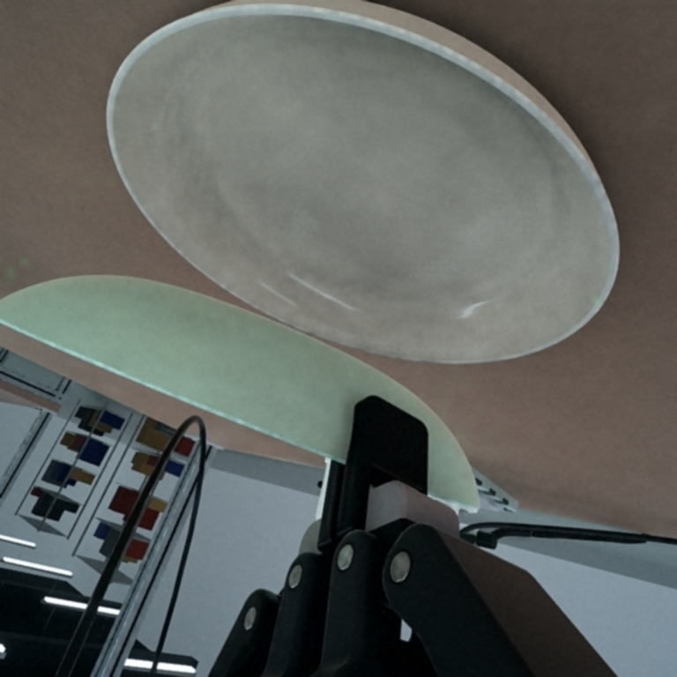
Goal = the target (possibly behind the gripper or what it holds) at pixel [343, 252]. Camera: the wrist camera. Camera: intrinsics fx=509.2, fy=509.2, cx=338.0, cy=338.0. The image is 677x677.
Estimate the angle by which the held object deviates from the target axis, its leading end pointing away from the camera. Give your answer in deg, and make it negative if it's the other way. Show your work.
Leading end at (275, 345)
30 mm back along its center line: (248, 410)
If it were straight, that would be at (248, 409)
The difference has a component of 3.1 px away from the camera
At about 0.48 px/mm, that's 3.1 / 0.48 = 6.5 mm
Its tail end leans asin(6.5 / 30) = 13° that way, so its leading end points towards the camera
So: -13
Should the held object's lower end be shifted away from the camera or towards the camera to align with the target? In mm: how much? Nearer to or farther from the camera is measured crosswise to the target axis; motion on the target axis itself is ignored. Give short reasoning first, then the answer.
Leading end at (275, 345), target at (343, 252)
Gap along the axis ≈ 38.4 mm
Pushed straight in, it lands at (306, 272)
Its miss has a component of 32.6 px away from the camera
Scale that way ≈ 1.14 px/mm
Offset = 32.6 / 1.14 = 28.6 mm
So: 28.6 mm towards
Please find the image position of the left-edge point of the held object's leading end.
(129, 284)
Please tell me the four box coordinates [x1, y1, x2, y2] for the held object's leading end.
[123, 273, 422, 402]
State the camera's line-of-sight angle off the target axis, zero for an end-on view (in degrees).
59
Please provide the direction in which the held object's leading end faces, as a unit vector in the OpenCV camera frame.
[0.37, -0.91, 0.17]
